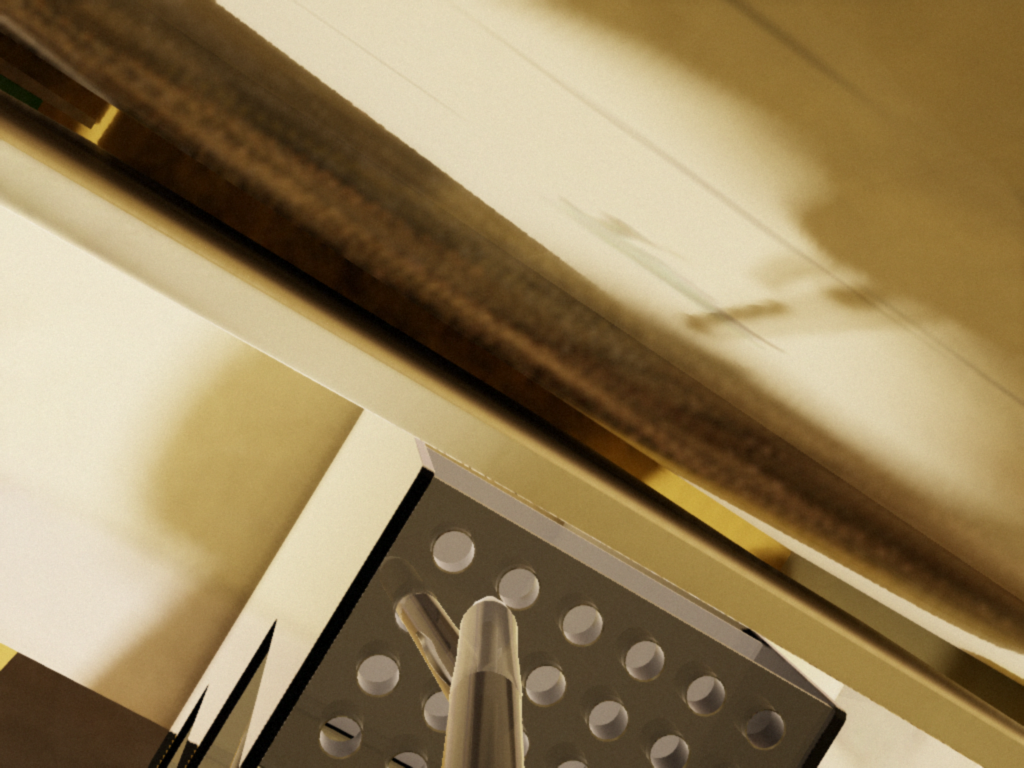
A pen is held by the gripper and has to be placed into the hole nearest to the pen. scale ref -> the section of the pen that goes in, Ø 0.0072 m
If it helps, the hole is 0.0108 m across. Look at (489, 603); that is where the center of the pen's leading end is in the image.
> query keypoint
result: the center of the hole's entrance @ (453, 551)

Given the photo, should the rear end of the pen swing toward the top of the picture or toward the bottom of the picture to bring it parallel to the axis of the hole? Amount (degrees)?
down, 1°
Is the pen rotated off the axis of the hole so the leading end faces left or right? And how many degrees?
right, 8°
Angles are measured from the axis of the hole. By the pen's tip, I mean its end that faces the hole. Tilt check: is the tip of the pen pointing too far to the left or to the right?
right
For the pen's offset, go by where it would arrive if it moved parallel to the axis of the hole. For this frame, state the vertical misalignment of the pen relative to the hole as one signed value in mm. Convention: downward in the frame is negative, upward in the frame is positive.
+6.7 mm
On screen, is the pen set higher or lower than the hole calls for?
higher
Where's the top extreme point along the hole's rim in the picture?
(453, 531)
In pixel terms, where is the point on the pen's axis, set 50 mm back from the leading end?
(486, 693)
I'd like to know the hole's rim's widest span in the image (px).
42 px
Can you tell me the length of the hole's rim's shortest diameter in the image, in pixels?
40 px
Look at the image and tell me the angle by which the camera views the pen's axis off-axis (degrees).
16°
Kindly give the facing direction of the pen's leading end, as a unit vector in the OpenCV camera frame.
[-0.01, -0.07, 1.00]
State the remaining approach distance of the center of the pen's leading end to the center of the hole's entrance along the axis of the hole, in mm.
Can't tell exactly from nearly end-on: probably 67 to 96 mm. A side view would help.
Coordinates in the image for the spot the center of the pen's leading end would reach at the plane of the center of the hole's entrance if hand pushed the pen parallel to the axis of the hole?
(455, 526)
